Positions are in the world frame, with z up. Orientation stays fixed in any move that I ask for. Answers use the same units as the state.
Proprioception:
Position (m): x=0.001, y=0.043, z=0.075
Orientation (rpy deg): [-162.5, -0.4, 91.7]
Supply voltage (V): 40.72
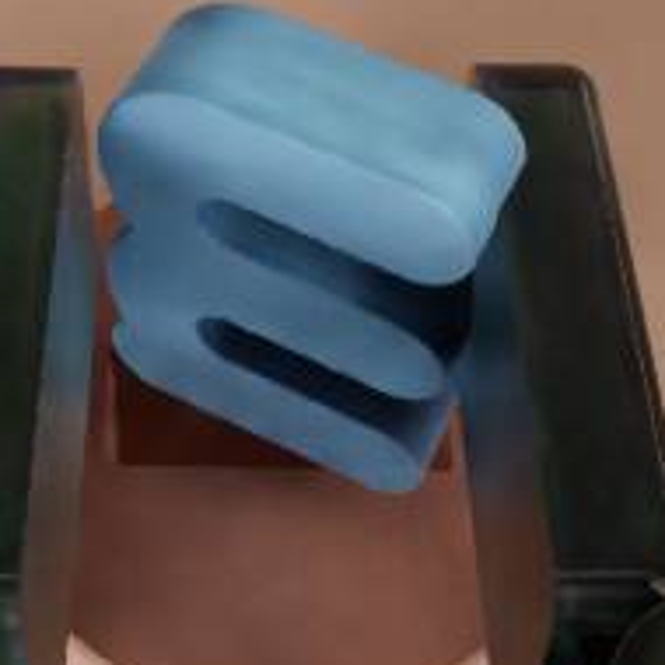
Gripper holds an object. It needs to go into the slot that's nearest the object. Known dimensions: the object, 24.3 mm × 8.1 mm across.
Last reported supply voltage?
40.72 V
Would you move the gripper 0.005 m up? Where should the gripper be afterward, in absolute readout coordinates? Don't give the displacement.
x=0.001, y=0.043, z=0.080
